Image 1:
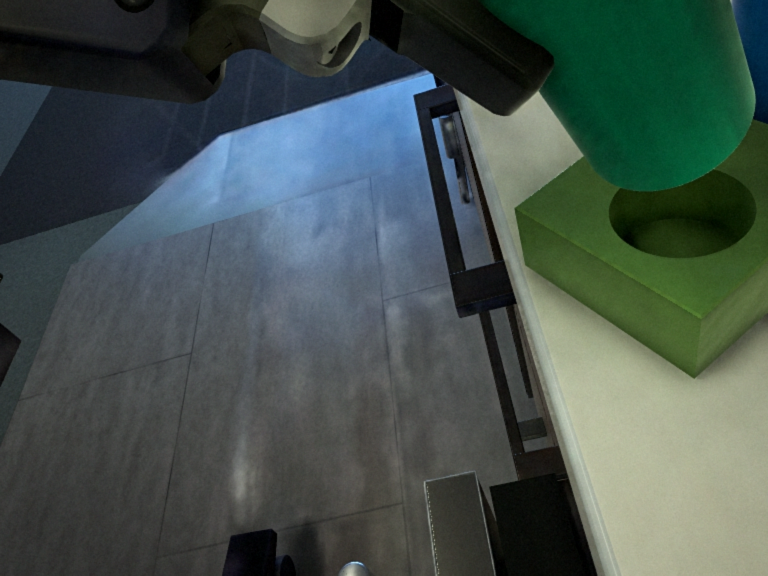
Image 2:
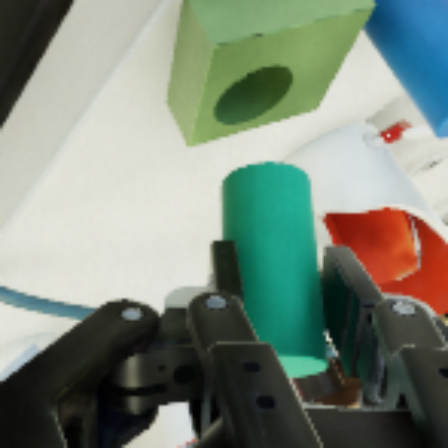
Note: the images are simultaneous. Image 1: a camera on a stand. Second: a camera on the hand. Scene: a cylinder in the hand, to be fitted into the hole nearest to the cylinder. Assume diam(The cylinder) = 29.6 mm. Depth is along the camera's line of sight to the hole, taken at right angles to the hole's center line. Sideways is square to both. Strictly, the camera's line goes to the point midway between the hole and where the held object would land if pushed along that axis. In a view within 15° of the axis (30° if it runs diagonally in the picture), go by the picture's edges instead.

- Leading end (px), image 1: (664, 121)
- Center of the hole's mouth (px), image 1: (679, 209)
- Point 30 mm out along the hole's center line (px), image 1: (686, 96)
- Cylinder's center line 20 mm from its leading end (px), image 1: (631, 53)
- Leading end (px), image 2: (264, 185)
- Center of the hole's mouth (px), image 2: (253, 96)
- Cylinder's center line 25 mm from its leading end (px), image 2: (268, 254)
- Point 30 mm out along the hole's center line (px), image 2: (292, 166)
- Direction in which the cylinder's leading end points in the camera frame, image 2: [0.02, -0.90, 0.43]
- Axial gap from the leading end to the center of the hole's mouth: 32.0 mm
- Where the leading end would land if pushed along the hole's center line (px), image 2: (225, 110)
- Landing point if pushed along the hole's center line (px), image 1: (659, 241)
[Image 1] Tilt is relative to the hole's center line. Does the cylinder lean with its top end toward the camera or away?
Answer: toward
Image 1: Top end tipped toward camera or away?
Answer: toward
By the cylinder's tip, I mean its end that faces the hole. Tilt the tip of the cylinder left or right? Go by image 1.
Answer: Left
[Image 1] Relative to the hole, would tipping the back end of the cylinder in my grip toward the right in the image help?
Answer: Yes
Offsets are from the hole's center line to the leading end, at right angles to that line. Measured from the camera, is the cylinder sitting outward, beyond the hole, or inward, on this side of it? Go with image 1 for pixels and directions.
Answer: Inward
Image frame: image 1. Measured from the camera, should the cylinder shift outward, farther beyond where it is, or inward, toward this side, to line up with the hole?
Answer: Outward
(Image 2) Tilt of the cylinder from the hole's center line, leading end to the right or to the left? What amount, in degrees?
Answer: 20 deg right
